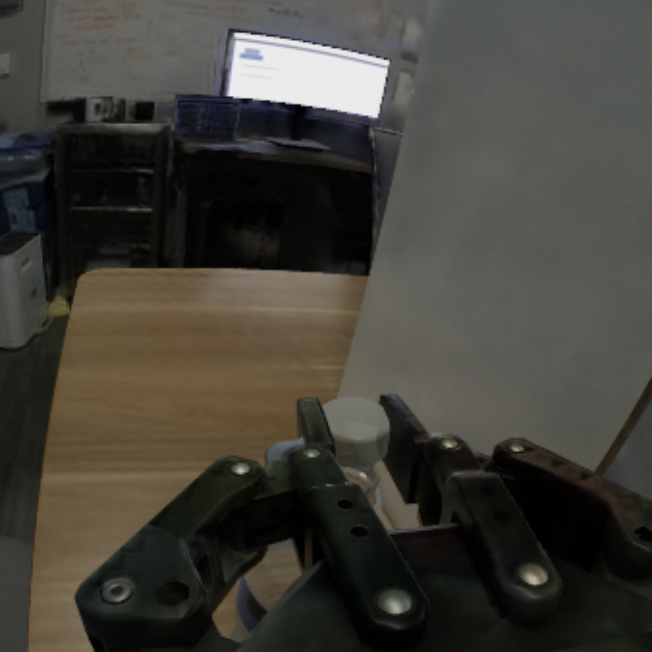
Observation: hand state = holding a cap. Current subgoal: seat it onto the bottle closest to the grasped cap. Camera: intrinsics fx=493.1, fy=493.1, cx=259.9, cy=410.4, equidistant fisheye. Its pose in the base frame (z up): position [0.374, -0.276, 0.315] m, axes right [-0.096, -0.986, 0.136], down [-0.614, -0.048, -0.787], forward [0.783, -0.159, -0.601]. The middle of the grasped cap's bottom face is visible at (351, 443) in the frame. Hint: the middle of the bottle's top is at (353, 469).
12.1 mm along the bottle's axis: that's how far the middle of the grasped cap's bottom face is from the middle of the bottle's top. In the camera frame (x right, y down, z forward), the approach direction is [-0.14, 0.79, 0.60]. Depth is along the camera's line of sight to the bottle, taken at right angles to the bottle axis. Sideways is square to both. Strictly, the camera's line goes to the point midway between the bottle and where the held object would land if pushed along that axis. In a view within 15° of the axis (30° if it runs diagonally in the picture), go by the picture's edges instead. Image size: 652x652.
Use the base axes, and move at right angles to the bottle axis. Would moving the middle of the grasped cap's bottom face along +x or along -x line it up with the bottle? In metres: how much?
0.0006 m -x
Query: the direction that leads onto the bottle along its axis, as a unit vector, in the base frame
[0.00, 0.00, -1.00]
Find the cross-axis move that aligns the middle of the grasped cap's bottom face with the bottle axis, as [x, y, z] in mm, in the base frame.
[-0.6, -3.9, 0.0]
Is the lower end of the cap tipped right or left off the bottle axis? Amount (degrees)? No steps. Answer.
10° right
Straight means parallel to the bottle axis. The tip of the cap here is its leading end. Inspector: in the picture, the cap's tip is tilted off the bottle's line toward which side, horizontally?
Right
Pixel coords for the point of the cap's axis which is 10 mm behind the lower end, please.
(353, 419)
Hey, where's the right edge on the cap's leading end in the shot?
(388, 450)
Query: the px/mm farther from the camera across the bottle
1.8
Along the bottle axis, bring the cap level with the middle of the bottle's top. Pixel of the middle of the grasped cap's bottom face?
(343, 468)
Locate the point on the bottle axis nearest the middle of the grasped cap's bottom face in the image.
(362, 444)
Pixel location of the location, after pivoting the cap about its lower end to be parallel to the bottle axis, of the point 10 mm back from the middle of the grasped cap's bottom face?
(359, 420)
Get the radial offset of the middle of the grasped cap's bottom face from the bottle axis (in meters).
0.0040
